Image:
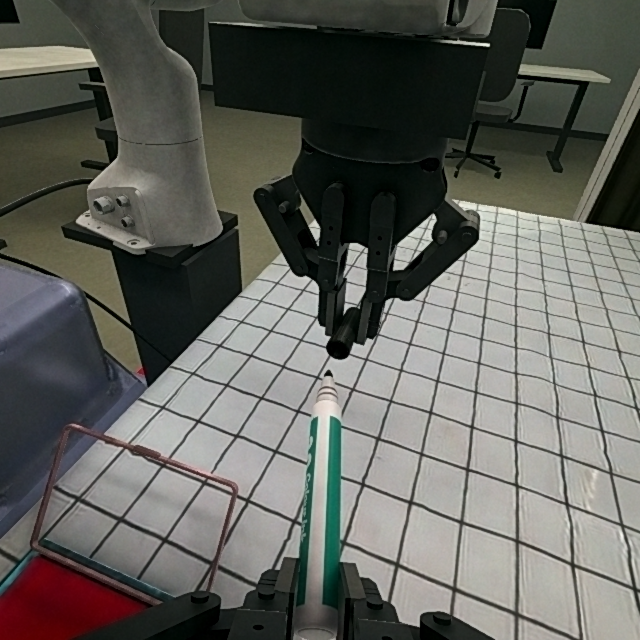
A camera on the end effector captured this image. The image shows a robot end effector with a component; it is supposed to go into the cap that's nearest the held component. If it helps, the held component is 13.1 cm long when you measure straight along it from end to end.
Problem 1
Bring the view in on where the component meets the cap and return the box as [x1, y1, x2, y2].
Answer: [270, 330, 370, 430]
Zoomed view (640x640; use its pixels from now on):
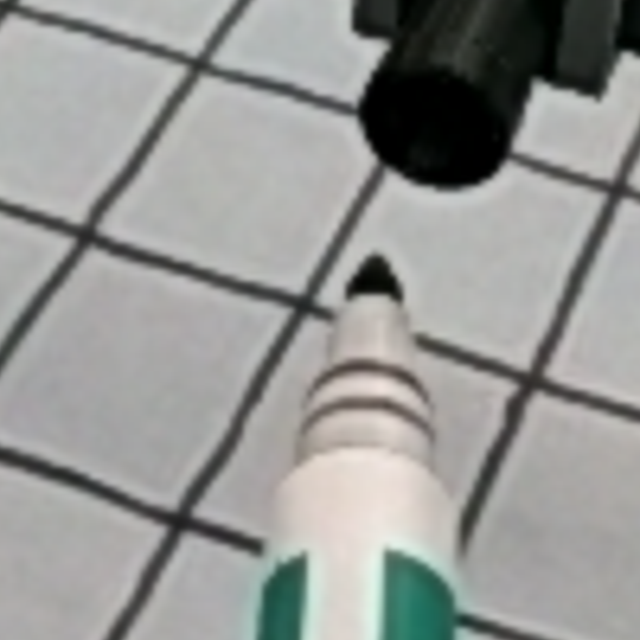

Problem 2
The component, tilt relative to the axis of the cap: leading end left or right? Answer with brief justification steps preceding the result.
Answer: Leading end at [375, 258]
30 mm back along its center line: [363, 506]
If it were straight, that would be at [268, 482]
The difference has a component of 96.2 px right
At about 11.82 px/mm, that's 96.2 / 11.82 = 8.1 mm
Its tail end leans asin(8.1 / 30) = 16° that way, so its leading end points left
So: left

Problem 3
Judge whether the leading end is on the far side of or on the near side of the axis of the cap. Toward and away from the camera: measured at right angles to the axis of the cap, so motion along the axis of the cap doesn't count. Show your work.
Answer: Leading end at [375, 258], cap at [432, 130]
Gap along the axis ≈ 22.3 mm
Pushed straight in, it lands at [443, 116]
Its miss has a component of 17.4 px to the near side
Scale that way ≈ 7.46 px/mm
Offset = 17.4 / 7.46 = 2.3 mm
So: near side

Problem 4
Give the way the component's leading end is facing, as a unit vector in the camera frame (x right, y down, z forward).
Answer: [0.05, -0.61, 0.79]

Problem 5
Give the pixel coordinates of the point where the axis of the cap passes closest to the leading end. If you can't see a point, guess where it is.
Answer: [363, 271]
